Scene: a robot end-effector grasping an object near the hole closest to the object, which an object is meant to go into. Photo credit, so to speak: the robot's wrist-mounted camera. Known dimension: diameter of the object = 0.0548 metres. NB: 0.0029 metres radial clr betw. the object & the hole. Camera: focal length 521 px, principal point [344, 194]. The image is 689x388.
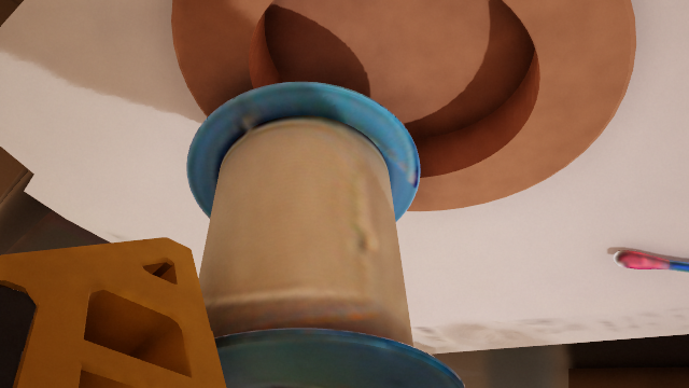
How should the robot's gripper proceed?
Swing the object's tail end 9° left and 12° farther from the camera, pivoting on its leading end. Shift the object 0.0144 m right and 0.0236 m closer to the camera. Then slide it straight in.
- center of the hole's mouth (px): [388, 92]
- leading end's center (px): [305, 179]
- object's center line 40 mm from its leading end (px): [301, 327]
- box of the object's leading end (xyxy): [187, 80, 419, 251]
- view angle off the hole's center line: 44°
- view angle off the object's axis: 43°
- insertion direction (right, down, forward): [0.16, -0.81, 0.56]
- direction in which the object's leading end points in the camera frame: [-0.04, -0.70, 0.71]
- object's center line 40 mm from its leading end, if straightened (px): [264, 341]
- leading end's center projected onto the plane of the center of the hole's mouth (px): [313, 147]
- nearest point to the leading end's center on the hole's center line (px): [383, 127]
